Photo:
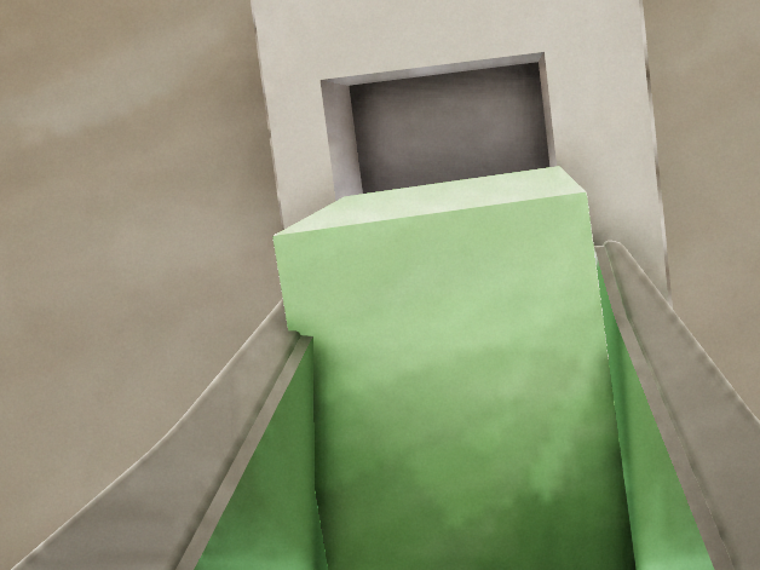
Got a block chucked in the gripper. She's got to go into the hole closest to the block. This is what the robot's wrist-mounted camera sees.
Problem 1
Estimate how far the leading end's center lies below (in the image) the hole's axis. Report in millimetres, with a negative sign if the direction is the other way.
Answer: 13
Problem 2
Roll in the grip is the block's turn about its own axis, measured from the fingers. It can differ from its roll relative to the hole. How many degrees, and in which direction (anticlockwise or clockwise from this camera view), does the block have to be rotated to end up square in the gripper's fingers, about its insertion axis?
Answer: 6.0°, clockwise
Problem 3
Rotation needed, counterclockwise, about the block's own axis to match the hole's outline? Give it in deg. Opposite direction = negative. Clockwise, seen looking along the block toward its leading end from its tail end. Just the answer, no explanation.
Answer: -1.4
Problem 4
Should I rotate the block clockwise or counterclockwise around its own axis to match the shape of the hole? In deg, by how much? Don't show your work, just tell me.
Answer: 1.4° clockwise
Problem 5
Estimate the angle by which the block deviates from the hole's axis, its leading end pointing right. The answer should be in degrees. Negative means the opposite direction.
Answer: -0.3
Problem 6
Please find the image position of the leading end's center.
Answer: (474, 339)
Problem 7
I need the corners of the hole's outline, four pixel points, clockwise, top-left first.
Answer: (319, 79), (544, 51), (579, 376), (362, 398)
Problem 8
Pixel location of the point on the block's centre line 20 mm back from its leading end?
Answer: (468, 385)
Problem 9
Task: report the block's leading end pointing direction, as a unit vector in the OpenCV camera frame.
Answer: [0.05, -0.11, 0.99]
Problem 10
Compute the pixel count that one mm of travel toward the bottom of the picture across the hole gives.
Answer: 8.1
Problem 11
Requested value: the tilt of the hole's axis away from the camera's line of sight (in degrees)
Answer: 7.4
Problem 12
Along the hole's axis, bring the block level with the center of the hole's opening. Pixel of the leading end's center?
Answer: (475, 332)
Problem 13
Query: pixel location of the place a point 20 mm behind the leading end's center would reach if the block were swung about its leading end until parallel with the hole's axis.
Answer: (467, 384)
